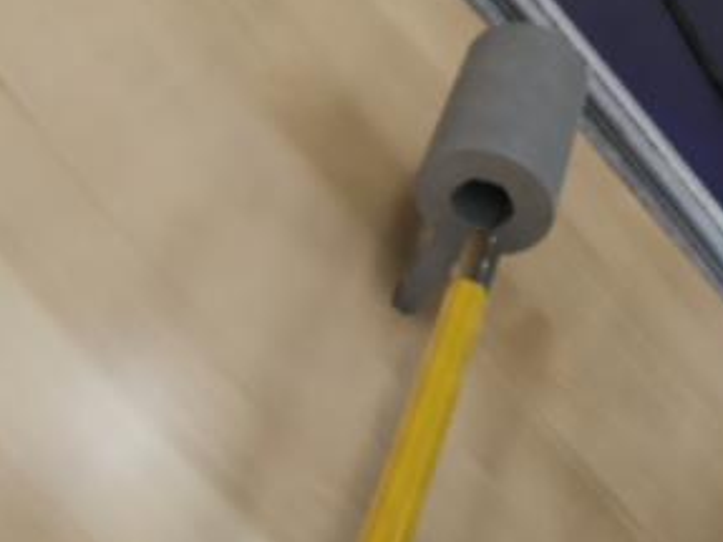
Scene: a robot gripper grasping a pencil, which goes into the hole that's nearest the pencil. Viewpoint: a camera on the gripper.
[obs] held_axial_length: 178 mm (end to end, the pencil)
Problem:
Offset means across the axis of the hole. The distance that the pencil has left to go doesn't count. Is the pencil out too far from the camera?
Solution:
No
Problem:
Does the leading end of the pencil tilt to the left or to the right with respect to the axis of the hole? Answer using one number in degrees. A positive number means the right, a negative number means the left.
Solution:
1
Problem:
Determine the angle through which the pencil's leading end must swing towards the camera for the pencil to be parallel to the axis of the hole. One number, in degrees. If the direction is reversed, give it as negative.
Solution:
1
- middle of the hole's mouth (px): (483, 204)
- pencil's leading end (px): (486, 239)
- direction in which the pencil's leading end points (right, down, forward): [0.23, -0.67, 0.71]
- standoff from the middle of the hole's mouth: 11.0 mm
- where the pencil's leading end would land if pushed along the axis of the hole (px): (498, 201)
